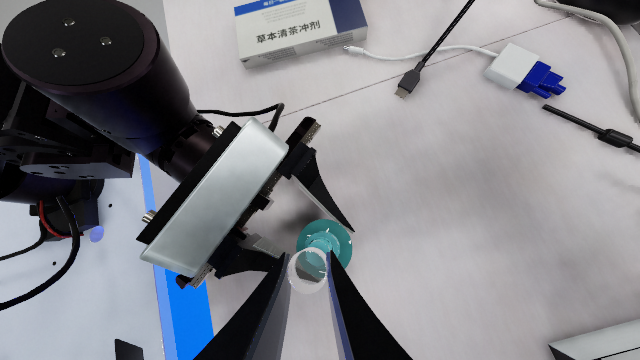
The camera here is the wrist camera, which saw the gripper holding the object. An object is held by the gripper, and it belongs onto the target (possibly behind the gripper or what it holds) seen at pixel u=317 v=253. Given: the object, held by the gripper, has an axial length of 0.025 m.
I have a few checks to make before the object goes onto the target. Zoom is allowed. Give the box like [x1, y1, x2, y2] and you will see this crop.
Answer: [250, 200, 350, 300]
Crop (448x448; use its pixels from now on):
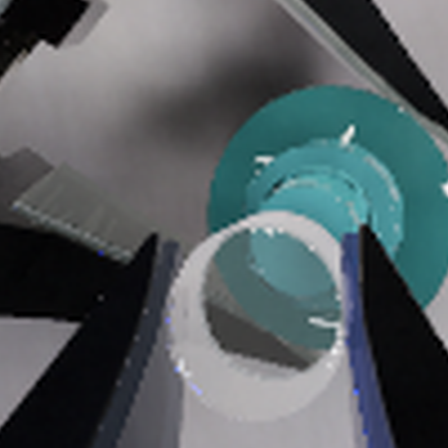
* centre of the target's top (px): (302, 241)
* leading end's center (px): (276, 294)
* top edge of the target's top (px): (302, 183)
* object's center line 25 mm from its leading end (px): (255, 319)
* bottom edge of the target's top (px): (302, 300)
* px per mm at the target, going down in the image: 7.9
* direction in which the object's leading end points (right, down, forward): [0.05, 0.29, 0.96]
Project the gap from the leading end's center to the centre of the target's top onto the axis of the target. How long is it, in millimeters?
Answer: Hard to tell from nearly end-on: probably 0 to 9 mm. A look from the side would settle it.
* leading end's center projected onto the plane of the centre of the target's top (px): (278, 292)
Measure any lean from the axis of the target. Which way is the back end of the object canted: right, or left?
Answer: It's canted right.
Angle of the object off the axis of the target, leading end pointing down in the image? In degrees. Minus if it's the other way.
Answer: 3
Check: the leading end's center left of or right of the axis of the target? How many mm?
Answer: left, 3.2 mm
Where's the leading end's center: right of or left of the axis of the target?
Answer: left
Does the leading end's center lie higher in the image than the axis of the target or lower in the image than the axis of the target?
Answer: lower
